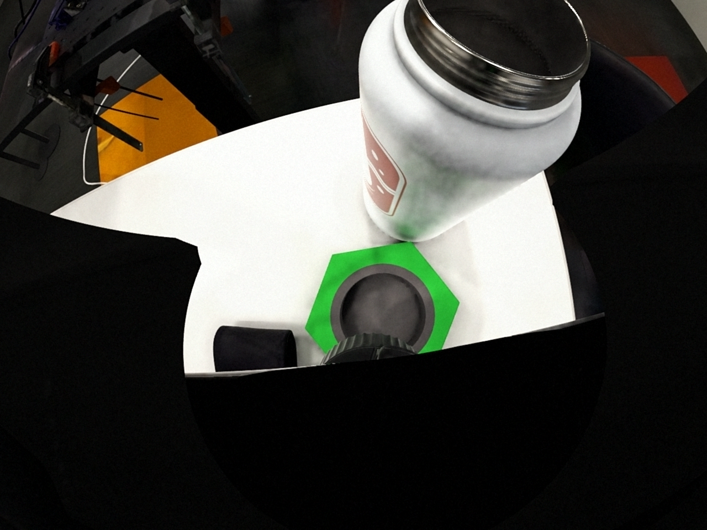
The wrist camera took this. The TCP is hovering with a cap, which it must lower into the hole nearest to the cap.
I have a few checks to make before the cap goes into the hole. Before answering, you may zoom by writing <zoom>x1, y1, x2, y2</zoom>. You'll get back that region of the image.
<zoom>240, 210, 530, 500</zoom>
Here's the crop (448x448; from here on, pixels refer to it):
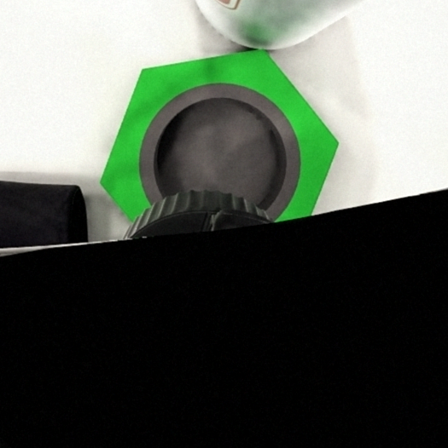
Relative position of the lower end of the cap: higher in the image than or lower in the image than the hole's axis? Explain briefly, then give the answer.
Leading end at (203, 269), hole at (220, 164)
Gap along the axis ≈ 71.6 mm
Pushed straight in, it lands at (201, 226)
Its miss has a component of 62.3 px toward the bottom of the picture
Scale that way ≈ 1.85 px/mm
Offset = 62.3 / 1.85 = 33.7 mm
Answer: lower
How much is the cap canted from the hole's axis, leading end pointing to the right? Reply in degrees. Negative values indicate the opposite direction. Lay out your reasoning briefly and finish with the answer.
Leading end at (203, 269)
10 mm back along its center line: (203, 282)
If it were straight, that would be at (203, 278)
The difference has a component of 0.5 px to the left
At about 2.69 px/mm, that's 0.5 / 2.69 = 0.2 mm
Its tail end leans asin(0.2 / 10) = 1° that way, so its leading end points to the right
Answer: 1
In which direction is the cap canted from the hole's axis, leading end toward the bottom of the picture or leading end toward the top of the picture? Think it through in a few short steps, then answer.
Leading end at (203, 269)
10 mm back along its center line: (203, 282)
If it were straight, that would be at (203, 278)
The difference has a component of 4.0 px toward the bottom of the picture
At about 2.46 px/mm, that's 4.0 / 2.46 = 1.6 mm
Its tail end leans asin(1.6 / 10) = 9° that way, so its leading end points toward the top of the picture
Answer: up
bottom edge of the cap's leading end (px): (202, 339)
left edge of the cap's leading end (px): (116, 267)
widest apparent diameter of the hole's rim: 133 px
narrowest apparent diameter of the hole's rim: 130 px
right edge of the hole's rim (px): (286, 163)
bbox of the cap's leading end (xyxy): [117, 189, 290, 338]
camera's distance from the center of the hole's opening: 26.4 cm
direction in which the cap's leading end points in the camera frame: [0.06, -0.12, 0.99]
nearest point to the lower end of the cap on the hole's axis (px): (229, 186)
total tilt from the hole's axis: 9°
